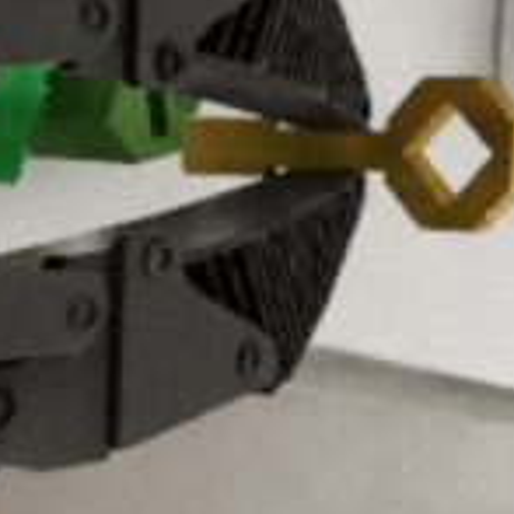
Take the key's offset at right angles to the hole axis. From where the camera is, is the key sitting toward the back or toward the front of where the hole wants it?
front
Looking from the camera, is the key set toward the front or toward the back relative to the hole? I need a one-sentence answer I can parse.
It is set toward the front.
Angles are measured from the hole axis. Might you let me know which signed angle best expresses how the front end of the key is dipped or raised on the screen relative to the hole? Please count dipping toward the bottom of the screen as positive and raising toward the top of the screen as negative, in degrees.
+2°
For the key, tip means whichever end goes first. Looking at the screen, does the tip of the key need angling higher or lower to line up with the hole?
Higher
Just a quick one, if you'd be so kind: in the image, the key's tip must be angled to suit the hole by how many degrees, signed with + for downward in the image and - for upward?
-2°
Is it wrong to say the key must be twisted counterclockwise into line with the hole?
No
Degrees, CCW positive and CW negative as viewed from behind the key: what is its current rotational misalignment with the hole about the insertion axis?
-13°
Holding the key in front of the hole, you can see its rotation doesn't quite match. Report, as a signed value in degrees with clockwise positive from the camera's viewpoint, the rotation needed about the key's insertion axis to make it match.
-13 degrees
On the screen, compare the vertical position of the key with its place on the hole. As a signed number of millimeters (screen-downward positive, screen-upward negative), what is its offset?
+6.7 mm
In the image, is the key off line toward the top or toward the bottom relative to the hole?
Toward the bottom
